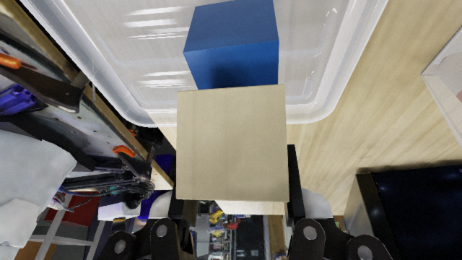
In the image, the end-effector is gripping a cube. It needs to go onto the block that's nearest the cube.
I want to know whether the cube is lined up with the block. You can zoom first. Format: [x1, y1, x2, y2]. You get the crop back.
[90, 10, 320, 240]
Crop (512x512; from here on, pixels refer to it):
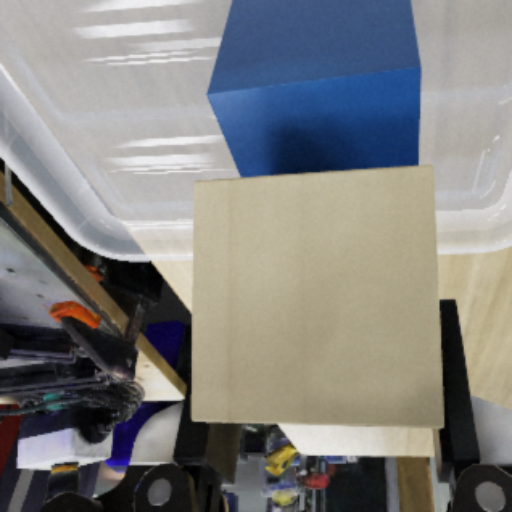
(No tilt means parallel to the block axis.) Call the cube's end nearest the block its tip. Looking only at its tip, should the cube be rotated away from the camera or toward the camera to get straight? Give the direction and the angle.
Away from the camera, 28.2°
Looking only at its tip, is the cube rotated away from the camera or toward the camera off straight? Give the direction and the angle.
Toward the camera, 28.2°
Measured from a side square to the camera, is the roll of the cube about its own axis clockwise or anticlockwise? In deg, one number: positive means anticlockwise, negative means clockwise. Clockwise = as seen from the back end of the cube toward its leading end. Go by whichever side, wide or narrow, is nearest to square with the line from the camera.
8.3
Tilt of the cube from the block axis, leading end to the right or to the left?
left
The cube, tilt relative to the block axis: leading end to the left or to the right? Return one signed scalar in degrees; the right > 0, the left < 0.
-3.0
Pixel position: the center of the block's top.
[325, 162]
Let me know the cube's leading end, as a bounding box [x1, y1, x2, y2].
[192, 163, 433, 224]
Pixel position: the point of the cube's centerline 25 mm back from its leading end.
[328, 297]
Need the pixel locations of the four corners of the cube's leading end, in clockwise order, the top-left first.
[192, 180], [433, 163], [420, 216], [261, 224]
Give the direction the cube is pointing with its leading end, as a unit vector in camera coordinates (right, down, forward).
[-0.02, -1.00, 0.10]
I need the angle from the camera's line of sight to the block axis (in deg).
43.5
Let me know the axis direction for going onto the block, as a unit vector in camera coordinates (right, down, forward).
[0.04, -0.83, 0.55]
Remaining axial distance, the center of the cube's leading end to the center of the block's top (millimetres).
16 mm
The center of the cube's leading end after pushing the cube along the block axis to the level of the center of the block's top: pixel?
[327, 158]
